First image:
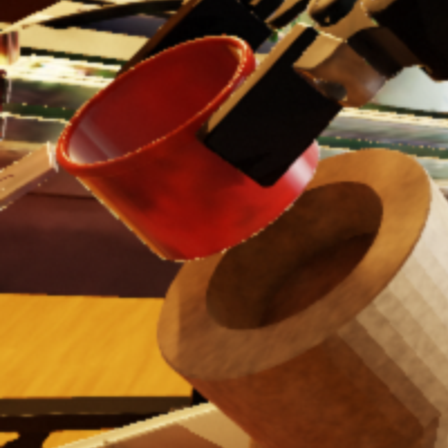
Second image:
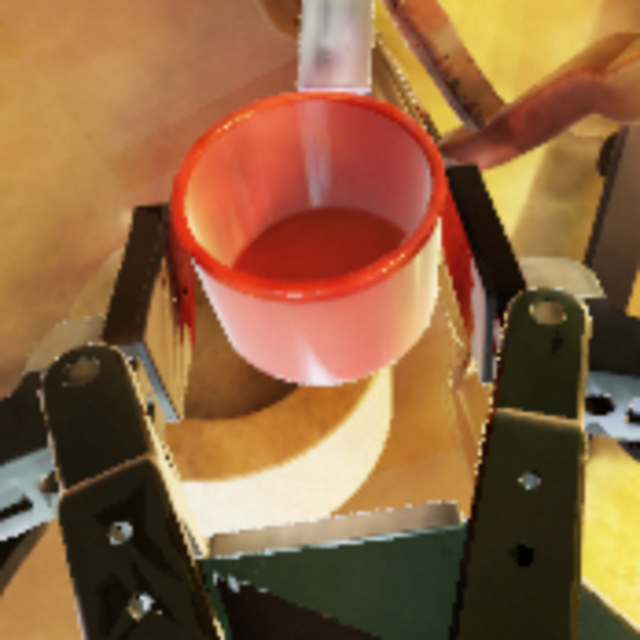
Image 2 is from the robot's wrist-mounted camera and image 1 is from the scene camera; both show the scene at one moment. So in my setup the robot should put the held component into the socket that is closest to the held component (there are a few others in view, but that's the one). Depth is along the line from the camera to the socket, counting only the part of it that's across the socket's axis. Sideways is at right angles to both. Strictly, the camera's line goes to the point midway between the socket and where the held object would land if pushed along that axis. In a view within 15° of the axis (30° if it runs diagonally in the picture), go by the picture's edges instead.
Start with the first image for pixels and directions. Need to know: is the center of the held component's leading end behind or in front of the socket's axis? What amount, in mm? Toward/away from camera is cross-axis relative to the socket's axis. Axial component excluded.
Behind, 25.3 mm
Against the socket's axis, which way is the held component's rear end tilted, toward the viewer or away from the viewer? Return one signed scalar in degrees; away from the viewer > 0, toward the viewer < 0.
-1
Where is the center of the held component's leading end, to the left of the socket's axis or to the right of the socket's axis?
Left
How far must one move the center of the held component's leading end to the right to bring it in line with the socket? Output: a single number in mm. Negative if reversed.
1.1
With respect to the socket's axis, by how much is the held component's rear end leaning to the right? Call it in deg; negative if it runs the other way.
1
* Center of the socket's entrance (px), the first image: (295, 250)
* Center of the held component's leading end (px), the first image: (236, 192)
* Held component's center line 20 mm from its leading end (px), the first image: (191, 141)
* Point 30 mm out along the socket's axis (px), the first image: (225, 172)
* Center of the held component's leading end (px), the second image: (327, 289)
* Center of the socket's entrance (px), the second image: (226, 324)
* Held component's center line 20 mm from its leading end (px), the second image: (317, 232)
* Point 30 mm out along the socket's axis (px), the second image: (196, 244)
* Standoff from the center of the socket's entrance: 10.7 mm
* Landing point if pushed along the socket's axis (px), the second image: (331, 315)
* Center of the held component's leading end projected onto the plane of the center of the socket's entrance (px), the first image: (260, 218)
